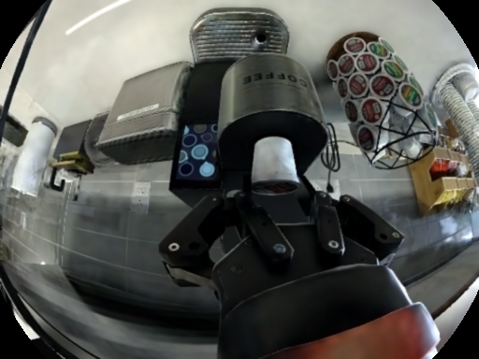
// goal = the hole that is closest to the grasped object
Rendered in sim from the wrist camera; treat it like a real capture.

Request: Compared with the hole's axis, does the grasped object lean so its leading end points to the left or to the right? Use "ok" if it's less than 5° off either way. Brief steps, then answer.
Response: Leading end at (272, 144)
30 mm back along its center line: (273, 172)
If it were straight, that would be at (275, 172)
The difference has a component of 1.1 px to the left
At about 1.07 px/mm, that's 1.1 / 1.07 = 1.0 mm
Its rear end leans asin(1.0 / 30) = 2° that way, so its leading end points to the right
So: ok

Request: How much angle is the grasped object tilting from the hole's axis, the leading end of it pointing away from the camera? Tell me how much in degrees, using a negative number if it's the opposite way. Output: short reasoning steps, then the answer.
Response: If it were straight, the grasped object would be seen about 60° from end-on
It's seen about 61° from end-on
Its rear end leans 61 - 60 = 1° further from the camera, so its leading end points nearer to the camera
So: -1
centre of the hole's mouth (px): (272, 146)
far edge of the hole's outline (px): (273, 158)
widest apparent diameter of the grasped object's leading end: 35 px
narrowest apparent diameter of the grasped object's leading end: 17 px
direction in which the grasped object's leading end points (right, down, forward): [0.03, -0.95, 0.31]
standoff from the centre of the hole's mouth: 7.8 mm
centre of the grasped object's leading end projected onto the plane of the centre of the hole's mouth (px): (272, 138)
